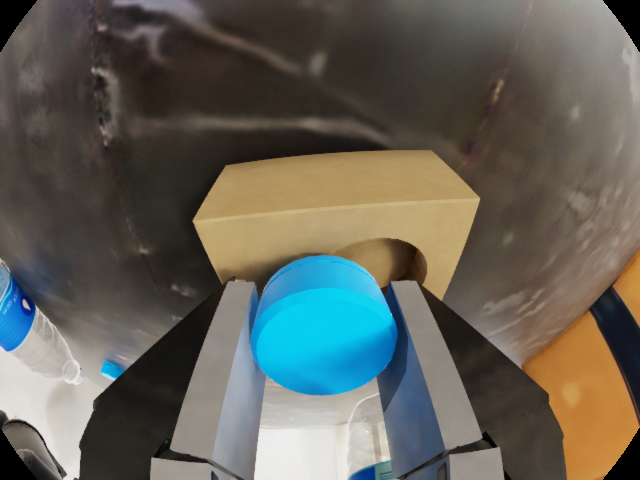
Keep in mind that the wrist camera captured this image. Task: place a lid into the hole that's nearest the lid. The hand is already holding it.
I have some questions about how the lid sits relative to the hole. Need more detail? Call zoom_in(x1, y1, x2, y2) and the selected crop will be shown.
zoom_in(140, 120, 500, 480)
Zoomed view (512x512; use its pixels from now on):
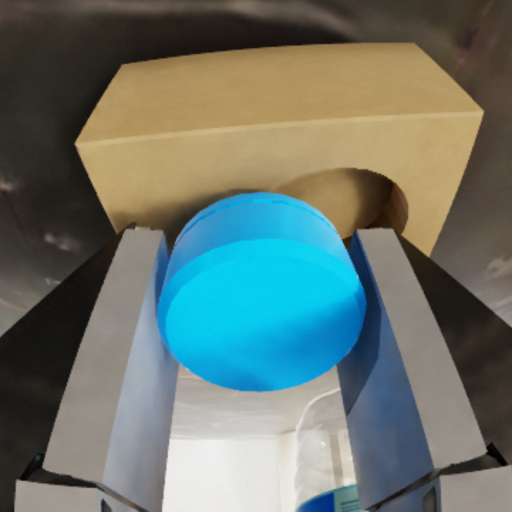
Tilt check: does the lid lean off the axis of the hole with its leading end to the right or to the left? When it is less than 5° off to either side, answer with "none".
none
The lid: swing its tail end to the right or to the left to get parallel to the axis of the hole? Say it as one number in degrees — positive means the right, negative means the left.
-3
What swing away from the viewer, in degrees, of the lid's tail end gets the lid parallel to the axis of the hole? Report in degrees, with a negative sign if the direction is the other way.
21
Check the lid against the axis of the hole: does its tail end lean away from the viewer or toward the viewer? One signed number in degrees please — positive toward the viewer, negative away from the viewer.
21
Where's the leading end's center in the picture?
[258, 271]
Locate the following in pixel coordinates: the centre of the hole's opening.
[328, 233]
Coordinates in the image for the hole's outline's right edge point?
[408, 218]
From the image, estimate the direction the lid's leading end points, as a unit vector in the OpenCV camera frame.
[-0.04, -0.33, 0.94]
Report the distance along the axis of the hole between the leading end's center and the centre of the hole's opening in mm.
7 mm
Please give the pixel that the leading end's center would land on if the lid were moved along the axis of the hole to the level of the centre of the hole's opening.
[256, 239]
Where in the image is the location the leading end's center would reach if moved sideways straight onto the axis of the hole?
[335, 264]
